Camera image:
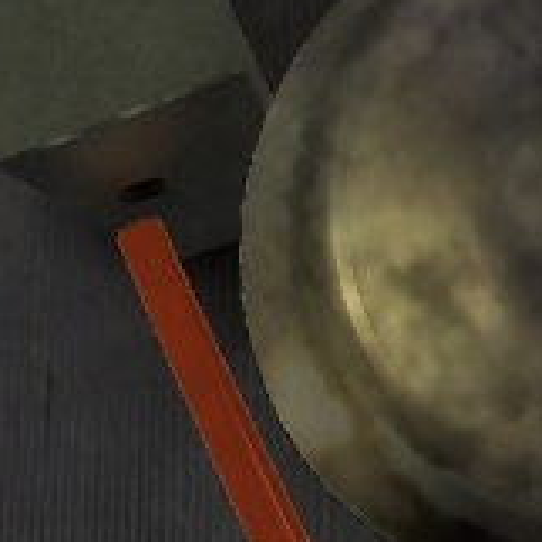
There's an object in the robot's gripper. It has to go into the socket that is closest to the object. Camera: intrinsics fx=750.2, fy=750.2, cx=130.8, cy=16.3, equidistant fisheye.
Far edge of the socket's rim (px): [144, 200]
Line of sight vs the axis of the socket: 71.2°

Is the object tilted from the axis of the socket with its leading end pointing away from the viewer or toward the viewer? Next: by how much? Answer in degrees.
Away, 3.7°

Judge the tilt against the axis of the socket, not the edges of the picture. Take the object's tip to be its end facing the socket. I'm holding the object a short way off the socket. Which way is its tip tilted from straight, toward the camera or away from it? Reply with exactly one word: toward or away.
away
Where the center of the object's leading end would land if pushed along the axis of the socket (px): [128, 195]

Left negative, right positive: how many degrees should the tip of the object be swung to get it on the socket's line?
7.2°
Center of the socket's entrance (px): [142, 191]
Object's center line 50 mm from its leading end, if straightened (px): [220, 513]
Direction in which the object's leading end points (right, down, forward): [-0.37, -0.74, 0.57]
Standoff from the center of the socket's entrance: 6.4 mm
